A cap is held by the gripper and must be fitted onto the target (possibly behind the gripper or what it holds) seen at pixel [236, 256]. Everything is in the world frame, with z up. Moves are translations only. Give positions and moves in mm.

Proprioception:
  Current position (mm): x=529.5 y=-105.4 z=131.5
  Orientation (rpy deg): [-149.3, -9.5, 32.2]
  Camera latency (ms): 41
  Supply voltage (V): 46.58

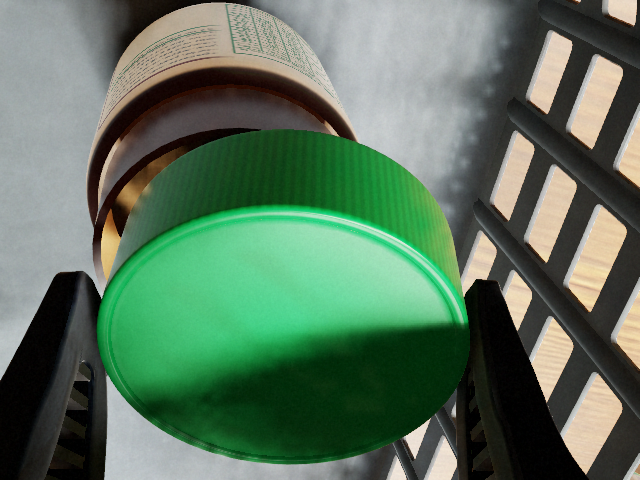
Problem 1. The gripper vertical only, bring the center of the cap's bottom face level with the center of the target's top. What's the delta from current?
x=0.0 y=0.0 z=-7.9
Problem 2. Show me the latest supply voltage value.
46.58 V
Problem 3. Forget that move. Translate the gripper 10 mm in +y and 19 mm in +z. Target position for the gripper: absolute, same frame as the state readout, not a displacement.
x=529.5 y=-95.4 z=150.5
